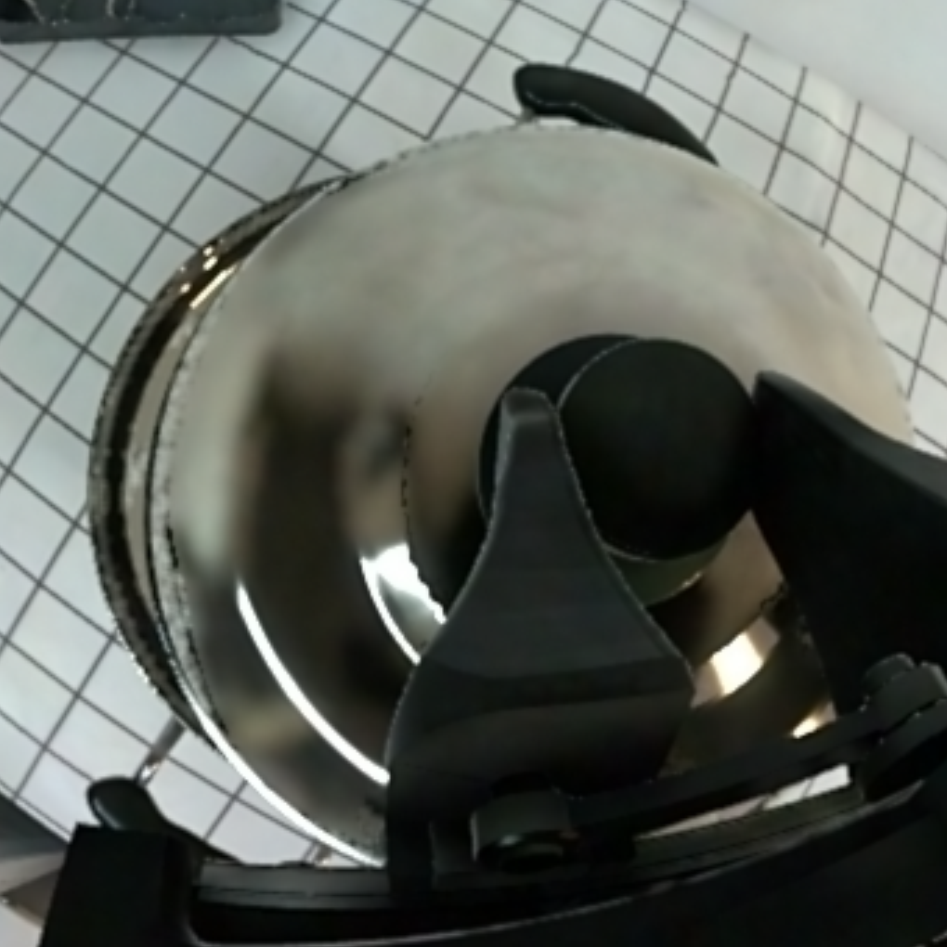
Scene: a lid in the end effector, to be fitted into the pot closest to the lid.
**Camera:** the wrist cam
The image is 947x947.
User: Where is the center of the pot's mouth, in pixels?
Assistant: [430, 493]

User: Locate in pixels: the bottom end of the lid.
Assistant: [561, 499]

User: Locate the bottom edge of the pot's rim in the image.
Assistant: [429, 814]

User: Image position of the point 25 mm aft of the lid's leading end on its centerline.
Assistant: [586, 488]

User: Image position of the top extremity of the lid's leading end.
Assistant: [530, 137]

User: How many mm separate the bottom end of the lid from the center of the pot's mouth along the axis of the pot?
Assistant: Hard to tell when looking along the axis: about 40 to 64 mm. A look from the side would help.

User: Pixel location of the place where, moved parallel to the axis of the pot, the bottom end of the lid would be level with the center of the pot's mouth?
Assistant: [523, 498]

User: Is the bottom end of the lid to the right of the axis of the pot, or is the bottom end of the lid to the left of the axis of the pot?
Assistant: right

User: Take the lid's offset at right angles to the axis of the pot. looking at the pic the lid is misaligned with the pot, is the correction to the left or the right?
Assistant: to the left

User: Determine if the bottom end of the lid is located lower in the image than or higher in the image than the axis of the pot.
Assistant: lower

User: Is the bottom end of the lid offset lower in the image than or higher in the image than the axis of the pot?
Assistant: lower

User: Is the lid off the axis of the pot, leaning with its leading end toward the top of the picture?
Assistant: no

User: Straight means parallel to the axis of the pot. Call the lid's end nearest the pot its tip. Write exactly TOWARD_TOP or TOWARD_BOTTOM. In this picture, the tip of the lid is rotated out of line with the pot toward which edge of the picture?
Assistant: TOWARD_BOTTOM

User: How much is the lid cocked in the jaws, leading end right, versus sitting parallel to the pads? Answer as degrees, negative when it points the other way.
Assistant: -1
